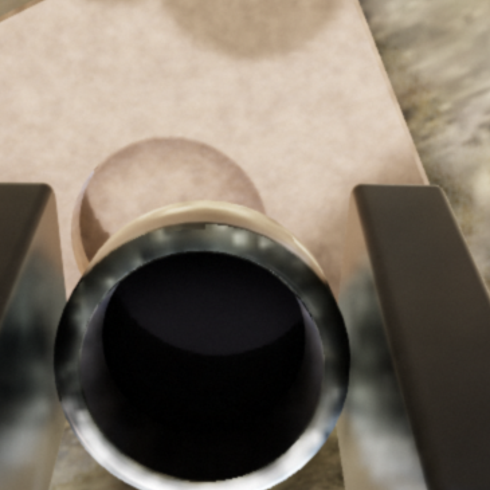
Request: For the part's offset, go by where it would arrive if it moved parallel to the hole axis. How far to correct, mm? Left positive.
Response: 5.2 mm
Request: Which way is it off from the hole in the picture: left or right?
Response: Right
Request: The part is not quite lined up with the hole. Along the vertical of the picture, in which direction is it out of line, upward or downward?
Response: Downward
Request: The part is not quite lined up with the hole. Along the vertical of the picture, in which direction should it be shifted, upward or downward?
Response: Upward
